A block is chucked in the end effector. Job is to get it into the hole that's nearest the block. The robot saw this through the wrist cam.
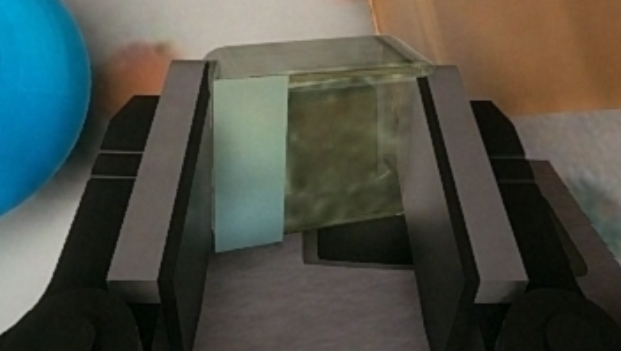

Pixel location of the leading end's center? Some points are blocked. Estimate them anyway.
(311, 214)
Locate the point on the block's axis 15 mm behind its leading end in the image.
(313, 132)
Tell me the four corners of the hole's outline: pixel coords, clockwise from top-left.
(315, 185), (530, 192), (577, 272), (317, 264)
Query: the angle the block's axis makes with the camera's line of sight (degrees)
53.3
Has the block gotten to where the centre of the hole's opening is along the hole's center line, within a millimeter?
Yes
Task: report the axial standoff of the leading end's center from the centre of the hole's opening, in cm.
0.08
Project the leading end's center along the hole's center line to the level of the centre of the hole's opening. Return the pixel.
(311, 218)
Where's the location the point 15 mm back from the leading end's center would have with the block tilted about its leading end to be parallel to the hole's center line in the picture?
(317, 132)
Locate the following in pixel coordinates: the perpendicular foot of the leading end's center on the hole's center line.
(435, 221)
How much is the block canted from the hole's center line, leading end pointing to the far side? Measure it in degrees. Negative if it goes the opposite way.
+0.7
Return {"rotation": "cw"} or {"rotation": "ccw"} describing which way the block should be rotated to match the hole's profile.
{"rotation": "cw"}
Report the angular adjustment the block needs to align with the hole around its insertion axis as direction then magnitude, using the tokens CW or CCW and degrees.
CW 16.3
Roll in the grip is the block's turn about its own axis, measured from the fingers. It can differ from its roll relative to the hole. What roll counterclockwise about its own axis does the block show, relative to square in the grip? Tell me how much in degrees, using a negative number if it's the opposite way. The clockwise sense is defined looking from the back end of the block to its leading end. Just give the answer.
+15.8
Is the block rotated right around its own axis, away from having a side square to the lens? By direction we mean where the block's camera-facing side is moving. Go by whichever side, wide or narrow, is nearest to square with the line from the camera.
Yes
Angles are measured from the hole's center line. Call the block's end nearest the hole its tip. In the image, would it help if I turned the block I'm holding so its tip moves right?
No
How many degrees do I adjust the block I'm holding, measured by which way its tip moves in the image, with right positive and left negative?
-2.0°
